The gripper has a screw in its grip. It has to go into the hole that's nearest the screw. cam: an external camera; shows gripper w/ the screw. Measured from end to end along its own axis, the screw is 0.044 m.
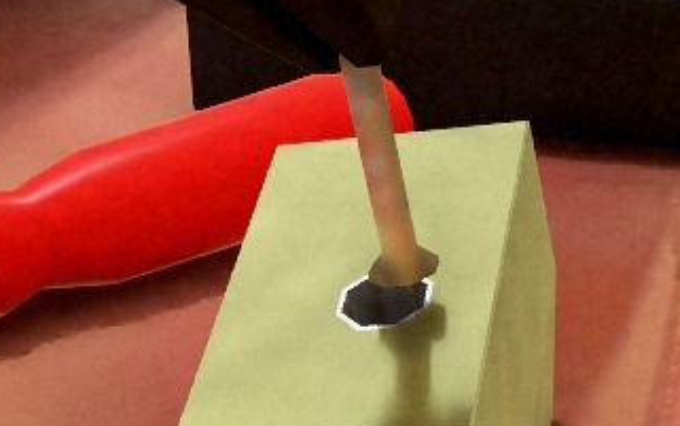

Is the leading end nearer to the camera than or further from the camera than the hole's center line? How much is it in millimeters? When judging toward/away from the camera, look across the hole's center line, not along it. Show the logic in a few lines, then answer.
Leading end at (405, 278), hole at (384, 298)
Gap along the axis ≈ 3.4 mm
Pushed straight in, it lands at (412, 303)
Its miss has a component of 11.5 px nearer to the camera
Scale that way ≈ 5.34 px/mm
Offset = 11.5 / 5.34 = 2.2 mm
=> 2.2 mm nearer

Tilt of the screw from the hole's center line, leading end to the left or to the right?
Left

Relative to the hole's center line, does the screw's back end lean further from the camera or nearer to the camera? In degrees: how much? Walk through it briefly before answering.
If it were straight, the screw would be seen about 54° from end-on
It's seen about 67° from end-on
Its back end leans 67 - 54 = 13° further from the camera, so its leading end points nearer to the camera
=> 13° further
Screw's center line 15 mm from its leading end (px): (378, 149)
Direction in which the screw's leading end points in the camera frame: [0.21, 0.85, 0.49]
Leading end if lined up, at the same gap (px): (378, 274)
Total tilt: 13°
